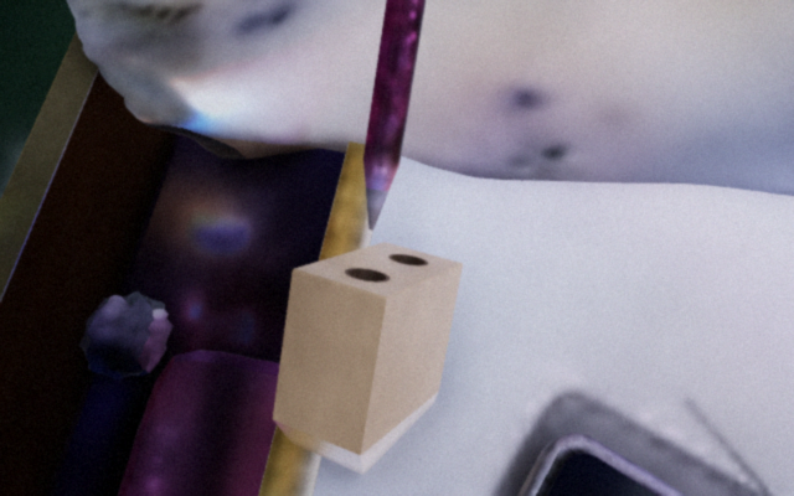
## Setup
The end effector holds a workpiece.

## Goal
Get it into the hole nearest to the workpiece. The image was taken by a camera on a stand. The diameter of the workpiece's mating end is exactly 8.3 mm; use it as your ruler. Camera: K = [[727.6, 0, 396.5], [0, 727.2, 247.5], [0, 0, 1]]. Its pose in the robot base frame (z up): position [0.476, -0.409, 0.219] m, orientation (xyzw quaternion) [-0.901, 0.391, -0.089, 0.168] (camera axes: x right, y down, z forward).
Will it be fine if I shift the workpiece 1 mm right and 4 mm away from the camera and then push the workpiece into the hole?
No. Tilt the workpiece's back end 6° toward the camera, pivoting on its leading end. Then make that move, and guide it straight in.
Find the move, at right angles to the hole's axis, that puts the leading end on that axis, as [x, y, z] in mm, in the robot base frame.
[2.0, 0.8, -3.0]
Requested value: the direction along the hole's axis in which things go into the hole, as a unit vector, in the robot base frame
[-0.69, -0.44, -0.58]
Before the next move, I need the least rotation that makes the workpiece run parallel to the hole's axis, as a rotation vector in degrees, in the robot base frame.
[4, -5, -1]
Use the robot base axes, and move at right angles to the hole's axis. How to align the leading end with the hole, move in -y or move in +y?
+y
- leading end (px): x=371, y=229
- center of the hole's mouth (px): x=367, y=274
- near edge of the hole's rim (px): x=366, y=280
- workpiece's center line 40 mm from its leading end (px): x=399, y=44
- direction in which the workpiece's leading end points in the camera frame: [-0.15, 0.98, 0.13]
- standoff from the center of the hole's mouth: 11 mm
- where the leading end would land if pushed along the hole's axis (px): x=363, y=278
